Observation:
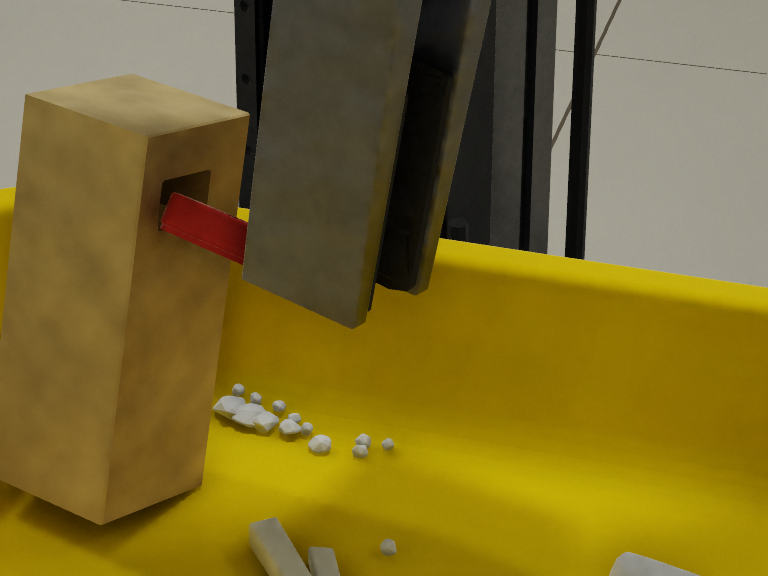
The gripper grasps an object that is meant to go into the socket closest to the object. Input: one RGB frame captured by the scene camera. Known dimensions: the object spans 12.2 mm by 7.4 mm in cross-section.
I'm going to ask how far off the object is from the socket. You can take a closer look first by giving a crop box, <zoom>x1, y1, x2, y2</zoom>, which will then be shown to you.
<zoom>90, 60, 330, 300</zoom>
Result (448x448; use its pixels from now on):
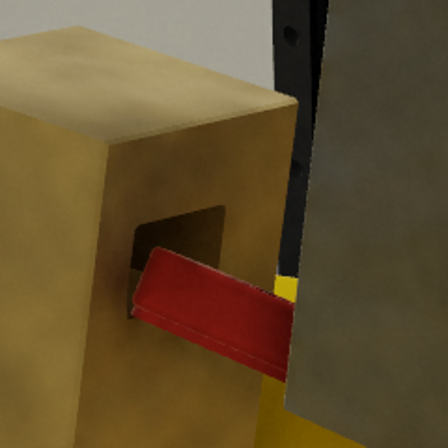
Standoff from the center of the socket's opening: 2.4 mm
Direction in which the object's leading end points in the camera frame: [-0.81, -0.35, 0.48]
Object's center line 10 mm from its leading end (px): [229, 316]
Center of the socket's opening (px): [175, 261]
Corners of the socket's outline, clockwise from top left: [135, 225], [227, 203], [215, 296], [123, 321]
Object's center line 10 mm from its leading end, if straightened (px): [229, 310]

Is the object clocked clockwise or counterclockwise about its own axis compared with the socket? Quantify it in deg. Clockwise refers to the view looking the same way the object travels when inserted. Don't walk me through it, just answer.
22 degrees clockwise

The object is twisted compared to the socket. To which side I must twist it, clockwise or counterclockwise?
Counterclockwise
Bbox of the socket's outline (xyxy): [123, 203, 227, 321]

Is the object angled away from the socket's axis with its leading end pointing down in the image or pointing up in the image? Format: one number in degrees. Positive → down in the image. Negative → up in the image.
-3

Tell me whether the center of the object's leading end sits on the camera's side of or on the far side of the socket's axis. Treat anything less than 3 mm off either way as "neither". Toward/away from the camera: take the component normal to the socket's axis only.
Camera's side
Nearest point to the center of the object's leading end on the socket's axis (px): [193, 268]

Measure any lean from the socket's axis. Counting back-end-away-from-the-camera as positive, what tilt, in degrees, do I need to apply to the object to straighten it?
-2 degrees
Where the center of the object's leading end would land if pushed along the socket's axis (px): [135, 276]
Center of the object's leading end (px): [153, 283]
